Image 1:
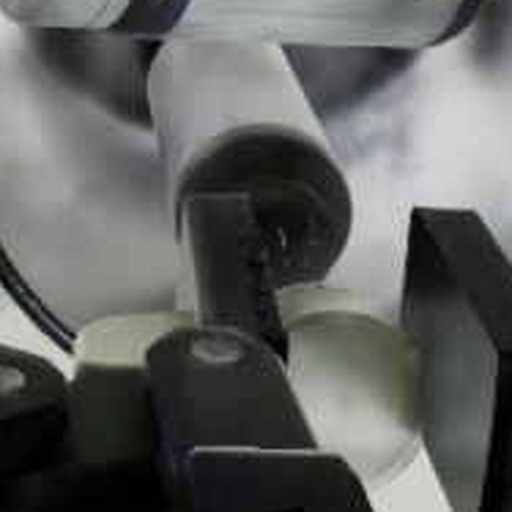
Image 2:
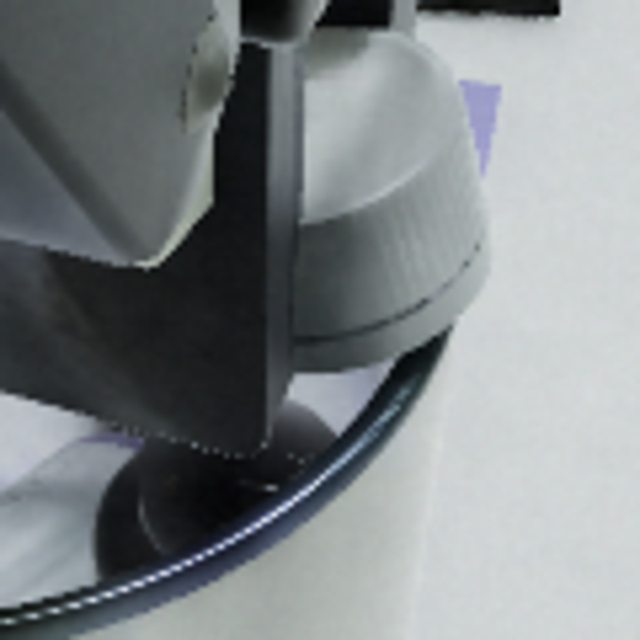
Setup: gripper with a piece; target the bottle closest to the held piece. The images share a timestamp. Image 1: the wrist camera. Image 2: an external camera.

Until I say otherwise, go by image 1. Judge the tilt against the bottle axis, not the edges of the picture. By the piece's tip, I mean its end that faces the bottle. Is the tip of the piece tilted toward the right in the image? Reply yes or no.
no
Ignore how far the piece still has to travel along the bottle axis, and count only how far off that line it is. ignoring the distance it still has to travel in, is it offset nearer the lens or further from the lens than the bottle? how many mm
further from the lens, 5.9 mm
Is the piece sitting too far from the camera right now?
Yes
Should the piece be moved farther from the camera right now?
No
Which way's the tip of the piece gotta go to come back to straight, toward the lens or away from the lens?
Toward
